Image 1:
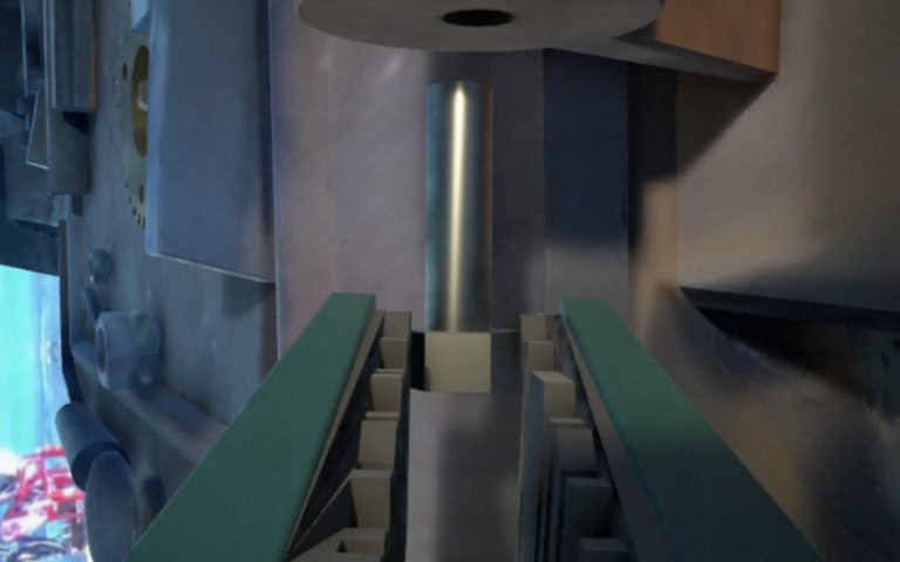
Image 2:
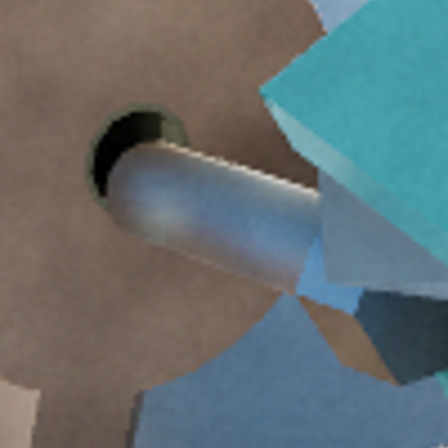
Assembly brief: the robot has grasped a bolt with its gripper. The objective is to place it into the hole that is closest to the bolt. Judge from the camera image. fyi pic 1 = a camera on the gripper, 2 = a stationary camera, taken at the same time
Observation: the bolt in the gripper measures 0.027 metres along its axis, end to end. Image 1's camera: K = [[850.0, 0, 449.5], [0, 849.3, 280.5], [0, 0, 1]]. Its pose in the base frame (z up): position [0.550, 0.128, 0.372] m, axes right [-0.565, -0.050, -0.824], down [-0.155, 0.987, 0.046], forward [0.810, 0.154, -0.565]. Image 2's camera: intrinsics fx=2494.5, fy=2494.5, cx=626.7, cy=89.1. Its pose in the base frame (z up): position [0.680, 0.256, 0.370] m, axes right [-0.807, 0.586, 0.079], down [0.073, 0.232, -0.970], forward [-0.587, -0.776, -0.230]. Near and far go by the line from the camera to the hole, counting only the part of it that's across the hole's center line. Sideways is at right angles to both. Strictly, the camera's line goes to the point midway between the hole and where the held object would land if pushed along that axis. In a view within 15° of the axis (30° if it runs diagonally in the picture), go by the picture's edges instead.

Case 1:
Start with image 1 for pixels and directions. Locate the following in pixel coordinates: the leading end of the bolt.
(459, 88)
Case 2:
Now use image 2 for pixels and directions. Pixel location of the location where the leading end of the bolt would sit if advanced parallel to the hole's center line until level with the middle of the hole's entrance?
(99, 165)
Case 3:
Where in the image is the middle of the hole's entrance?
(138, 160)
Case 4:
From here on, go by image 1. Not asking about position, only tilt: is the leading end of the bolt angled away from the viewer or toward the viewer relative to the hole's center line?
Away
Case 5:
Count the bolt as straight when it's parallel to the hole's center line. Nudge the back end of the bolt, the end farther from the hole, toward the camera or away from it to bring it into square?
Away from it
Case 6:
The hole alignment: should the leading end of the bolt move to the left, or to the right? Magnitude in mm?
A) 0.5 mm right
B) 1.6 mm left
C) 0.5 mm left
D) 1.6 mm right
D
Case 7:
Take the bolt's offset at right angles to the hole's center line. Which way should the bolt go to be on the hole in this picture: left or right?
right
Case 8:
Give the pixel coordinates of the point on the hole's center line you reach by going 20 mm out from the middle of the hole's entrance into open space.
(477, 246)
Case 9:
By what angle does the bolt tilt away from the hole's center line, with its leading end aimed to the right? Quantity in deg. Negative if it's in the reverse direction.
0
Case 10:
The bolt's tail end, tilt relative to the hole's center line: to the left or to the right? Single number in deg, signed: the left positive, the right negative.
0
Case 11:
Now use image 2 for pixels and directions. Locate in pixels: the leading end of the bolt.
(146, 188)
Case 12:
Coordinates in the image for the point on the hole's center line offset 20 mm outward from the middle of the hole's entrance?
(317, 246)
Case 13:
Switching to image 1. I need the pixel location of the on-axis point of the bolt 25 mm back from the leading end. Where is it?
(457, 363)
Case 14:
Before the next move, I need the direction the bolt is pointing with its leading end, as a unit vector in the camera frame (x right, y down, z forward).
[0.01, -1.00, 0.00]
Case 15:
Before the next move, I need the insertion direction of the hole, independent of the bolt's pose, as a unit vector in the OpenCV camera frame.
[0.00, -1.00, -0.08]
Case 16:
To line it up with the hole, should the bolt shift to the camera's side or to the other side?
the camera's side
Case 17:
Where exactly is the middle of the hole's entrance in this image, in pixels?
(478, 18)
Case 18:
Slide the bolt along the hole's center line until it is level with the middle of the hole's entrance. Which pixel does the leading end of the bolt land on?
(460, 24)
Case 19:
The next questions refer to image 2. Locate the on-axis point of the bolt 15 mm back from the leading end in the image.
(298, 240)
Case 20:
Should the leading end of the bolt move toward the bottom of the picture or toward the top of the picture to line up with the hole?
Up
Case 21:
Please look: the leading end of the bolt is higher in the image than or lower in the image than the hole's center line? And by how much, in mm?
Lower, 1.3 mm
